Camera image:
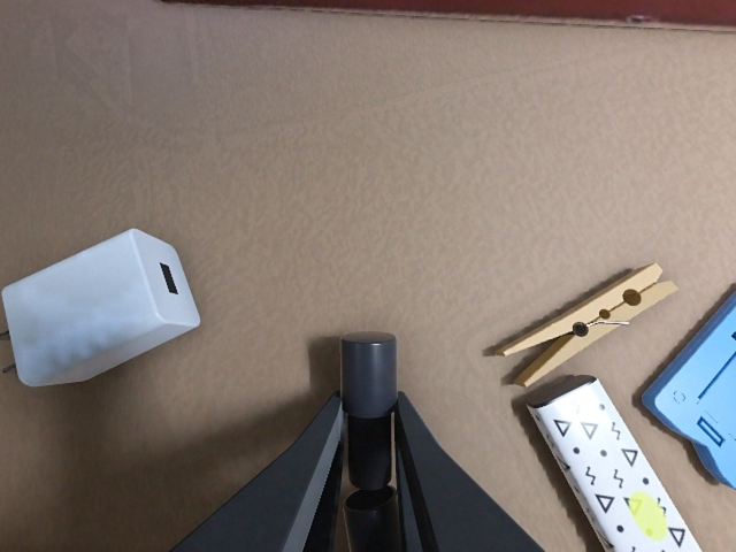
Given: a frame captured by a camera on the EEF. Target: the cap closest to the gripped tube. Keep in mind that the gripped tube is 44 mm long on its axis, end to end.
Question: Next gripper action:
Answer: Swing the gripped tube's tail end 9.5° left and 15.2° away from the camera, pivoting on its leading end. Shift the gripped tube 1 mm left and 3 mm away from the camera. Then push it straight in.
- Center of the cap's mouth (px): (369, 496)
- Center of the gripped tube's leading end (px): (370, 475)
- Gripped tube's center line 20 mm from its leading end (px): (369, 411)
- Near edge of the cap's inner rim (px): (371, 508)
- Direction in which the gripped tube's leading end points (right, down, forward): [0.01, 1.00, 0.02]
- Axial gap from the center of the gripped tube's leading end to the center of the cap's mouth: 7 mm
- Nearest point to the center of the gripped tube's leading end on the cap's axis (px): (365, 472)
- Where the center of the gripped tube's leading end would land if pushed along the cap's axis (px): (374, 499)
